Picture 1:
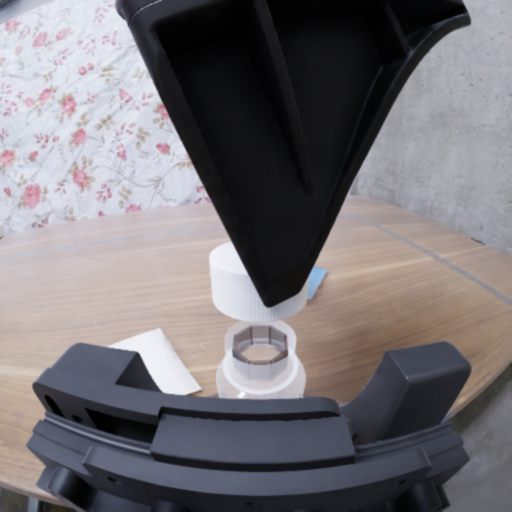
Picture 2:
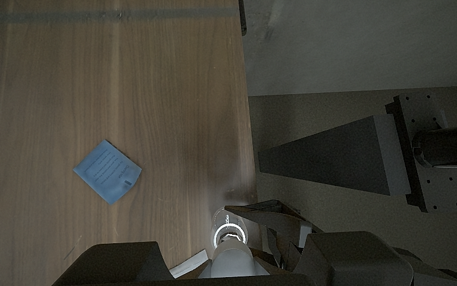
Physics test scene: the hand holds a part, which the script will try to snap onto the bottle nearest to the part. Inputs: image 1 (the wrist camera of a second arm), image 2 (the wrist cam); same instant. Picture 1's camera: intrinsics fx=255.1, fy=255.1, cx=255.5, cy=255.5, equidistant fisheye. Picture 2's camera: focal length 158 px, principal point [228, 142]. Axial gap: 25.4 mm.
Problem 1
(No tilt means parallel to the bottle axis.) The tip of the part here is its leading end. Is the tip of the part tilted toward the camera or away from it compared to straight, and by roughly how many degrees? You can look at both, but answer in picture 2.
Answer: Away from the camera, 2°
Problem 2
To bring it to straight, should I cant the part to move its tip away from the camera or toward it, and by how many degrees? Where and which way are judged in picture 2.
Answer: Tip toward the camera, 2°
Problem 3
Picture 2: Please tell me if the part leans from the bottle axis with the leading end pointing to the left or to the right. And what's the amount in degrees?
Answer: Right, 3°
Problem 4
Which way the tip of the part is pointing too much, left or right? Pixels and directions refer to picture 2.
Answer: It points too much to the right.
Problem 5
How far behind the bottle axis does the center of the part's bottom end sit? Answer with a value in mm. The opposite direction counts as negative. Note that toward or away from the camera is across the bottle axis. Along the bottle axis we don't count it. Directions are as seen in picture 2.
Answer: -0.1
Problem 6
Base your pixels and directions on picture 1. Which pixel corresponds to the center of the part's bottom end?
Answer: [260, 295]
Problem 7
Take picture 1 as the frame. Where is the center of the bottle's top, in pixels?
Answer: [260, 342]
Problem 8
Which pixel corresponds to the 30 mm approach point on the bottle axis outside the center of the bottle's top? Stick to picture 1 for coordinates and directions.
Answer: [259, 285]
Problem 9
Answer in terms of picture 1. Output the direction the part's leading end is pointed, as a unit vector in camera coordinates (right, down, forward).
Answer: [0.01, 0.93, 0.36]
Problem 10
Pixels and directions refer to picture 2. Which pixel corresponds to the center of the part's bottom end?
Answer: [232, 261]
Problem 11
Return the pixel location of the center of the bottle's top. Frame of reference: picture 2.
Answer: [230, 246]
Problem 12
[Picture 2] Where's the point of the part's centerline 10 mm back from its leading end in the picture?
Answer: [232, 268]
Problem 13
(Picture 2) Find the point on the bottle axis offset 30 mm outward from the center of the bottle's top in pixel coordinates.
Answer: [232, 264]
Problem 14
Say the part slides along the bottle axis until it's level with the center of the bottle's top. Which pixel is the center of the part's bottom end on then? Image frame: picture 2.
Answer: [230, 246]
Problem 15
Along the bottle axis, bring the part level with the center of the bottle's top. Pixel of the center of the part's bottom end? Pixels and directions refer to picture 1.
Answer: [260, 342]
